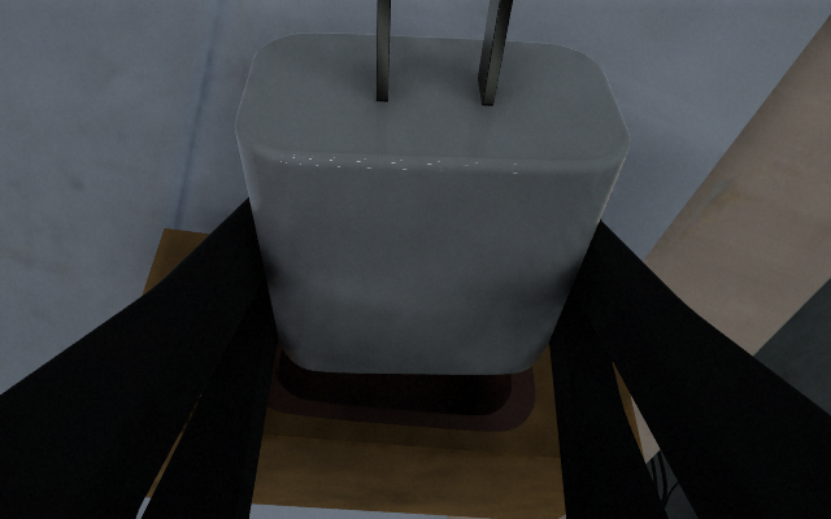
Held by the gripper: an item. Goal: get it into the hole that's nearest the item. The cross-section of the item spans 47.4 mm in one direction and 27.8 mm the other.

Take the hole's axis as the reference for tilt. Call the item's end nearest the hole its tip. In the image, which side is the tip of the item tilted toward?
Right
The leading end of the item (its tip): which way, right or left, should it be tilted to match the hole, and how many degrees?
Left, 9.7°
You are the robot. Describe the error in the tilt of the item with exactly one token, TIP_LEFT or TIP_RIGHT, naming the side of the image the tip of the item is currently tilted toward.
TIP_RIGHT
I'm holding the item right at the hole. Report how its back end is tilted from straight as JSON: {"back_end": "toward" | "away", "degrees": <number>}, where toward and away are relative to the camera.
{"back_end": "away", "degrees": 1.8}
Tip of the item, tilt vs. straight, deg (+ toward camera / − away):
1.8°
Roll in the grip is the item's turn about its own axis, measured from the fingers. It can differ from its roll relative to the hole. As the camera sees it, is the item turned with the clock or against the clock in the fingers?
against
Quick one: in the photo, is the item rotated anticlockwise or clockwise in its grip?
It's rotated anticlockwise in its grip.
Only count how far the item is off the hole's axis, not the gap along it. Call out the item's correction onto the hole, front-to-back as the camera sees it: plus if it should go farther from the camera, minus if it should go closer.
+3.1 mm
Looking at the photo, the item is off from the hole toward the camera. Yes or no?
Yes
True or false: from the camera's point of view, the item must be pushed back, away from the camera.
True
